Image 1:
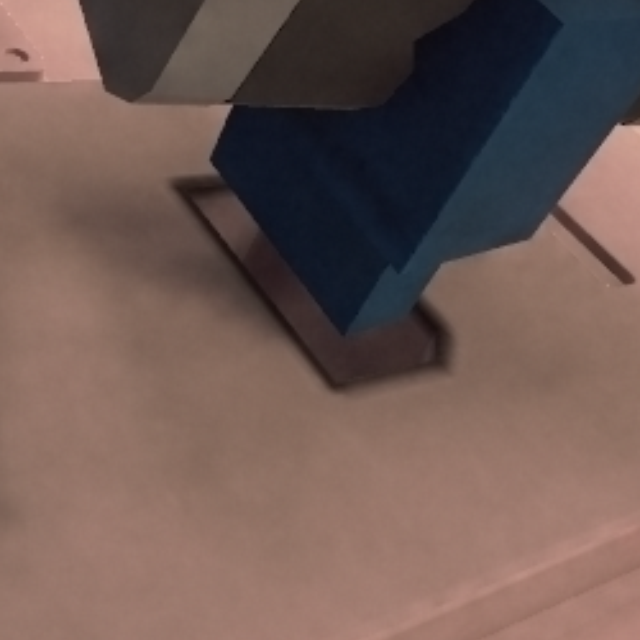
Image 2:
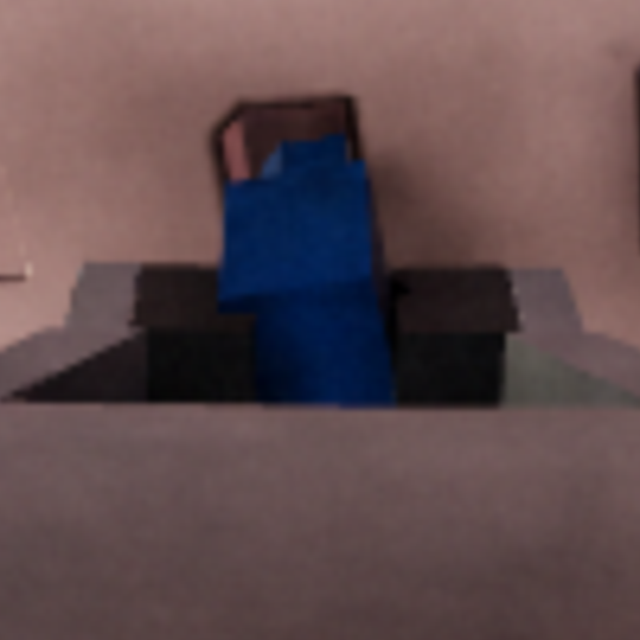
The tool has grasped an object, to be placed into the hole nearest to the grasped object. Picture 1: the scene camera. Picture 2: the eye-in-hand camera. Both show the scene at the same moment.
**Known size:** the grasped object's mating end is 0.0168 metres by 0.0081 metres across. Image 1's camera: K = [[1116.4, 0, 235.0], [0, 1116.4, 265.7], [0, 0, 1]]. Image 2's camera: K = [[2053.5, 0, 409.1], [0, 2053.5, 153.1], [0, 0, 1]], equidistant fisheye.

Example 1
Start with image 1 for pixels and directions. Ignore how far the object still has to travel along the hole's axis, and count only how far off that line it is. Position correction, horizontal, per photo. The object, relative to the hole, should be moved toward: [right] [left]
Right
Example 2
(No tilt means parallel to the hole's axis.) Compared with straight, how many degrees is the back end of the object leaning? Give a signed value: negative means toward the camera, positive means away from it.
-5°
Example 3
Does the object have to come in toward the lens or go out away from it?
out
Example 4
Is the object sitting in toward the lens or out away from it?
in
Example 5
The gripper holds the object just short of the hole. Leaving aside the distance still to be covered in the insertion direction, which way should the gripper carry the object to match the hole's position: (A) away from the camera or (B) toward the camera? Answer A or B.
A
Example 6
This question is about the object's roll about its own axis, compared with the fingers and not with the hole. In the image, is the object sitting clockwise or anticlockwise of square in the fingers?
anticlockwise
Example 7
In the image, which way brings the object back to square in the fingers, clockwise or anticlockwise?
clockwise
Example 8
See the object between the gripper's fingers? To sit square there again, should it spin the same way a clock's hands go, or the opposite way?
It should spin the same way as a clock's hands, by 11°.
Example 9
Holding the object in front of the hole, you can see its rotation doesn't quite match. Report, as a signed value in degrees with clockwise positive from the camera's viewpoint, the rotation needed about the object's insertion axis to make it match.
+3 degrees
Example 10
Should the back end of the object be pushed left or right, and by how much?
Left, 3°
